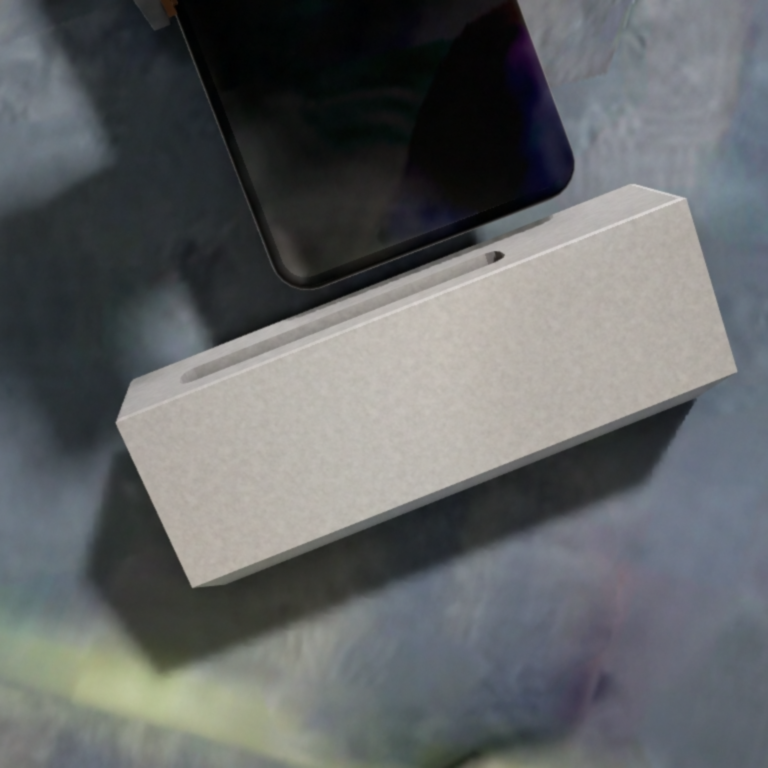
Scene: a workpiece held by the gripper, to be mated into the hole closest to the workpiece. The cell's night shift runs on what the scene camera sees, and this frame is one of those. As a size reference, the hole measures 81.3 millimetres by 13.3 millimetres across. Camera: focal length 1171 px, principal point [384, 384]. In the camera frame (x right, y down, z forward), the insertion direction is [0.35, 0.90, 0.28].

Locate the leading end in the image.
[434, 244]
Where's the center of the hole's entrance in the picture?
[341, 316]
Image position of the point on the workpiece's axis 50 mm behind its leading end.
[361, 49]
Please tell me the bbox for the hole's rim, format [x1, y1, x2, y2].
[178, 248, 508, 386]
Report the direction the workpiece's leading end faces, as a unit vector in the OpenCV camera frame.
[0.35, 0.93, 0.06]
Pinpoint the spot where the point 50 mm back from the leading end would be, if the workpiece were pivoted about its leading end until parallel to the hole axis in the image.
[362, 44]
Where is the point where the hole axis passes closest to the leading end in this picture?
[333, 294]
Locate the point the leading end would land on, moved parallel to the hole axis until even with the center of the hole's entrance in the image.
[442, 264]
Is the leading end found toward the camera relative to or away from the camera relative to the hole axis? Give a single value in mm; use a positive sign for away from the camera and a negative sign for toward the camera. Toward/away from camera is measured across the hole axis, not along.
14
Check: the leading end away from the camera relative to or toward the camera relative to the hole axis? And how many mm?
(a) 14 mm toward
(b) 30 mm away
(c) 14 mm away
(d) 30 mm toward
c
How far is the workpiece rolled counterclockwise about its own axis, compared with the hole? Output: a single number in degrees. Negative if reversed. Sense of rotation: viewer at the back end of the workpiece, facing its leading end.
-2
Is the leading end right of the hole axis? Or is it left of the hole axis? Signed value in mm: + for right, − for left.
27
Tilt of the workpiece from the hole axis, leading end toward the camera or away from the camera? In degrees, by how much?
Toward, 13 degrees
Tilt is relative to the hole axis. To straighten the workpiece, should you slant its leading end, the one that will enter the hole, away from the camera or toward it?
away
